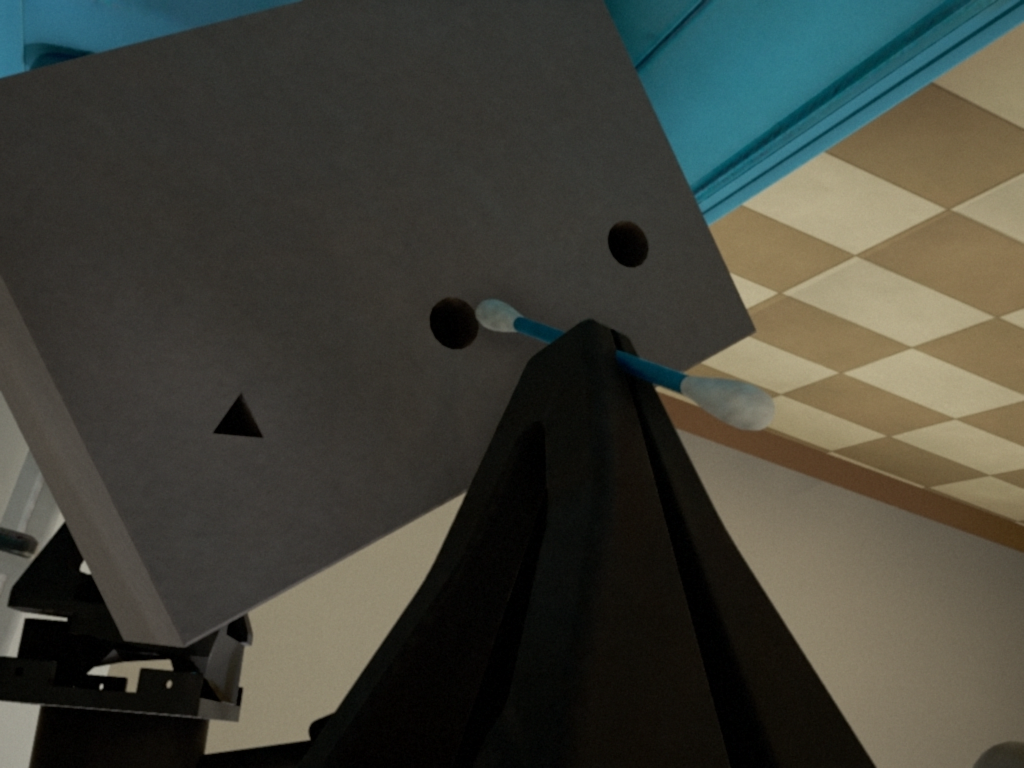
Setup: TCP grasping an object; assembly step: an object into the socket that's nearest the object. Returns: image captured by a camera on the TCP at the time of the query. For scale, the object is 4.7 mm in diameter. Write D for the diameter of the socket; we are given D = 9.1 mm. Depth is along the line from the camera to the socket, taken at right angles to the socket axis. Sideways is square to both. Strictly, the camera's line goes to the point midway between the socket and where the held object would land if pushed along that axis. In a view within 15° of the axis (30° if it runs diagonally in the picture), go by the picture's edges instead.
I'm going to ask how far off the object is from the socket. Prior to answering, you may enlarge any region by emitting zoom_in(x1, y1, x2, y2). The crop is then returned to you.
zoom_in(380, 220, 570, 410)
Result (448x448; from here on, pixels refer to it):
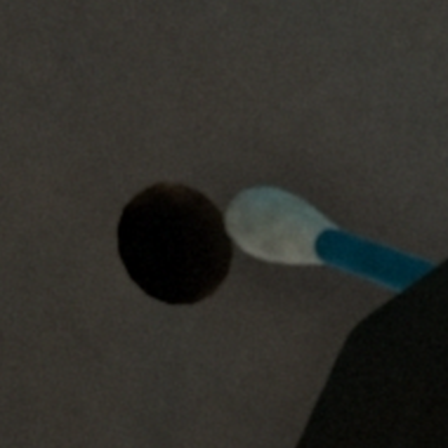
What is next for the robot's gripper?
Swing the object's back end 17.4° up in the image and 13.7° away from the camera, pivoting on its leading end. Then guide it straight in.
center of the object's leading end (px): (245, 214)
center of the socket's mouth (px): (175, 243)
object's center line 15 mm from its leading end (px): (334, 247)
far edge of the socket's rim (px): (224, 216)
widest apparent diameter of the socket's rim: 129 px
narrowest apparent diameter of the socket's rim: 112 px
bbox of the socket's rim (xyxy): [116, 181, 233, 305]
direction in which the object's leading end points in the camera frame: [-0.40, -0.20, 0.90]
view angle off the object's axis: 23.7°
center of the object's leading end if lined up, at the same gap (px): (239, 208)
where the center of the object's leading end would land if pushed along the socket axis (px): (180, 249)
